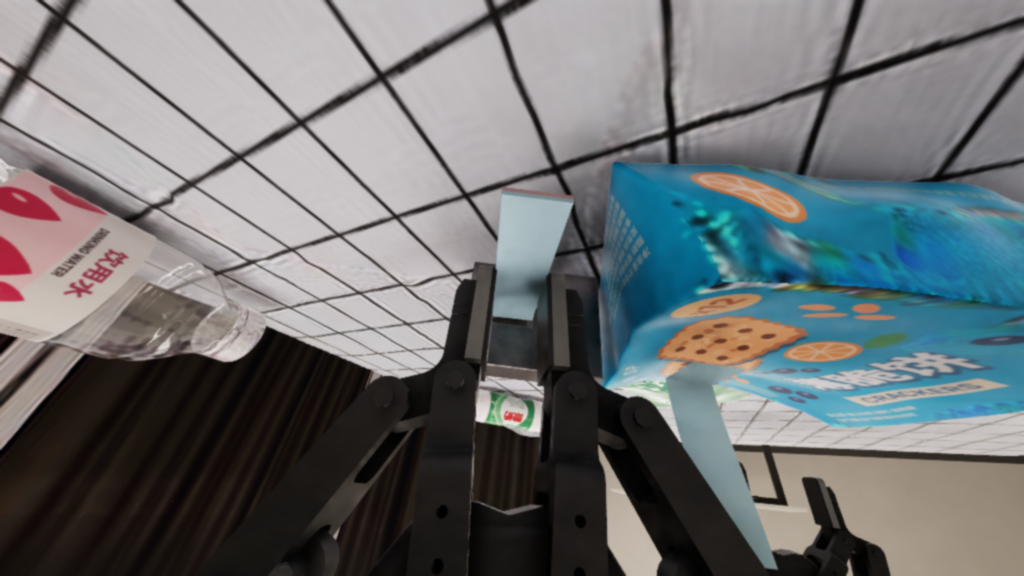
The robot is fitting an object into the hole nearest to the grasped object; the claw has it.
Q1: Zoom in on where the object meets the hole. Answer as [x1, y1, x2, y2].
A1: [430, 210, 570, 350]
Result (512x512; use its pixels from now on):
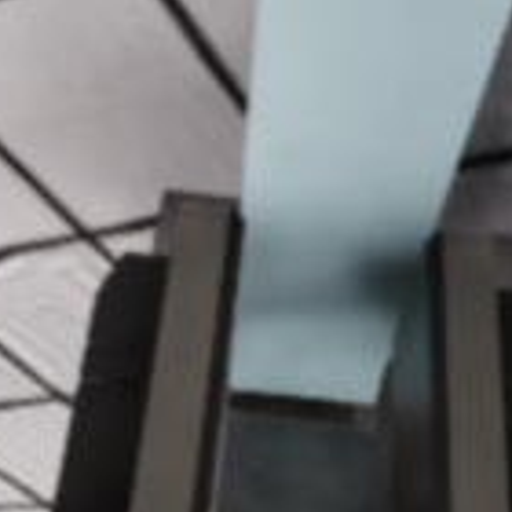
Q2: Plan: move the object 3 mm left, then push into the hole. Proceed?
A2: Not yet. Swing the object's tail end 2° away from the camera, pivoting on its leading end. Then make that move, and push it straight in.
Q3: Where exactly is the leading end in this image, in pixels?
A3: (301, 384)
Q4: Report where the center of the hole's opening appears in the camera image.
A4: (274, 391)
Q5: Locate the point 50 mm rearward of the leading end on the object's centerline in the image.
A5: (349, 157)
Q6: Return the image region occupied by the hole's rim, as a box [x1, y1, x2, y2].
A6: [182, 356, 363, 426]
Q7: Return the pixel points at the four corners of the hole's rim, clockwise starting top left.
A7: (191, 356), (363, 377), (359, 426), (182, 404)
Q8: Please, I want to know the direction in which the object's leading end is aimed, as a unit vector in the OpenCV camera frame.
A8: [-0.09, 0.49, 0.87]
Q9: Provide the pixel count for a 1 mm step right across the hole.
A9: 7.6
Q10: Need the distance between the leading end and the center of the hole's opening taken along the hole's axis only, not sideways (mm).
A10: 2 mm
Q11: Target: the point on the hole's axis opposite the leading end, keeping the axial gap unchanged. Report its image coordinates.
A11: (275, 383)
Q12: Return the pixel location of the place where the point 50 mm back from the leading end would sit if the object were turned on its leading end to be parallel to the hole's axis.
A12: (342, 137)
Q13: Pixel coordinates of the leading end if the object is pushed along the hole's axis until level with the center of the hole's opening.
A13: (300, 392)
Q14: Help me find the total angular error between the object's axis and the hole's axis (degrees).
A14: 3°
